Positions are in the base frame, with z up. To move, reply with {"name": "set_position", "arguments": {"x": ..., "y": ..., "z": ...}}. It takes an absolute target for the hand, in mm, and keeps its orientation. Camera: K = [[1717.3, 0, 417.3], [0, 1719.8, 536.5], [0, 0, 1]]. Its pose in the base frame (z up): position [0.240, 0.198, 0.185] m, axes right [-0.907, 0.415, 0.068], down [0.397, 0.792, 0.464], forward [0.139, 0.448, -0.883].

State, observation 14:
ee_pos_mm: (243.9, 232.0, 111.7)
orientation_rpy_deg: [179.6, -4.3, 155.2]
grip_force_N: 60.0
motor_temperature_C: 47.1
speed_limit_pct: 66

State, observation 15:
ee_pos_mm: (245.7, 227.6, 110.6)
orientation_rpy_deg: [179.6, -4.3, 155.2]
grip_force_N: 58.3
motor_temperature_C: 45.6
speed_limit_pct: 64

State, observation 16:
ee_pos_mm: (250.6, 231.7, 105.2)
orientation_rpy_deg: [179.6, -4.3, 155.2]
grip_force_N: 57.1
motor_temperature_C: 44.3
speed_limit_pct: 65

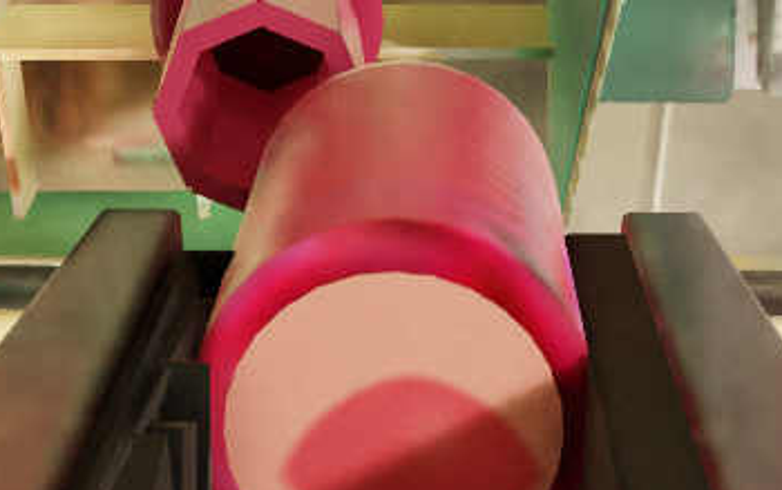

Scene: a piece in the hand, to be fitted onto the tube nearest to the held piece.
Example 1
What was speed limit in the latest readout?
65%

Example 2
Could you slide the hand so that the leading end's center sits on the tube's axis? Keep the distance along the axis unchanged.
{"name": "set_position", "arguments": {"x": 256.2, "y": 225.1, "z": 105.2}}

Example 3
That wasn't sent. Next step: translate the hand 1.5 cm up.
{"name": "set_position", "arguments": {"x": 250.6, "y": 231.7, "z": 120.2}}

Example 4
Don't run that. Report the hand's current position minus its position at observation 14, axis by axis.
(6.7, -0.3, -6.5)
